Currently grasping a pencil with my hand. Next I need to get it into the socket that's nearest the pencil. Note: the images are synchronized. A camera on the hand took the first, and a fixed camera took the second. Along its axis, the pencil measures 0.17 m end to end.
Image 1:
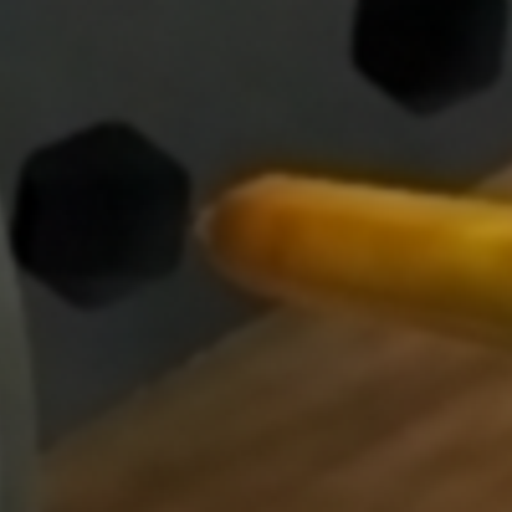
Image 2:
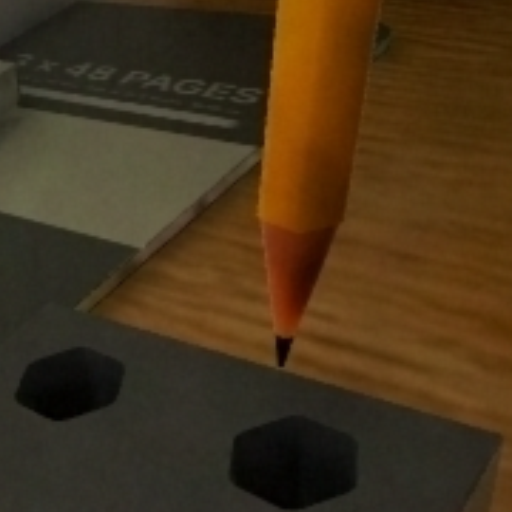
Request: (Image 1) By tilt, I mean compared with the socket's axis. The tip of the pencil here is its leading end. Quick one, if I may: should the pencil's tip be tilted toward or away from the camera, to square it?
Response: Toward
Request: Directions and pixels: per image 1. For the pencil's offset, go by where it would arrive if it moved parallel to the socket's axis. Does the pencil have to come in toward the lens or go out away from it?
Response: in
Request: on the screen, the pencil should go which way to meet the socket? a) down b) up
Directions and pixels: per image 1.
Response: b
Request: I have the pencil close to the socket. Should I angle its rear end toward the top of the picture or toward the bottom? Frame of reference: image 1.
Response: Top
